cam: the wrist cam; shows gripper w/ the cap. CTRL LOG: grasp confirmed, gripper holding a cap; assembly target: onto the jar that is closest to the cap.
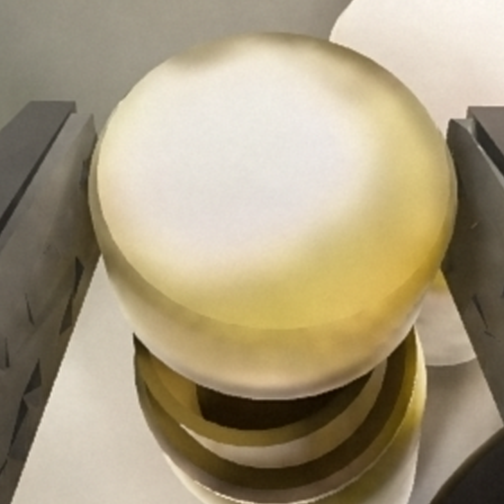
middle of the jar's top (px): (256, 307)
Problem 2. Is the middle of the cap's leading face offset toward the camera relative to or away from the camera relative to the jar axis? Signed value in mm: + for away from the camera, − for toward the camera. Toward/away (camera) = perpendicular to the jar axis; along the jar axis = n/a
4.0
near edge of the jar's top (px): (302, 439)
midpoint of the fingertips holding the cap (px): (268, 182)
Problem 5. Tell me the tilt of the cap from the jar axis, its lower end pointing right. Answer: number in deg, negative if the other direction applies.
-10
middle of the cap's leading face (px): (268, 237)
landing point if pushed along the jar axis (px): (275, 260)
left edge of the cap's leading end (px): (111, 285)
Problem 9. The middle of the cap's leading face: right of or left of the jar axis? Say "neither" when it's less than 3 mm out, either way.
right
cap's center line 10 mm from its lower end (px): (271, 185)
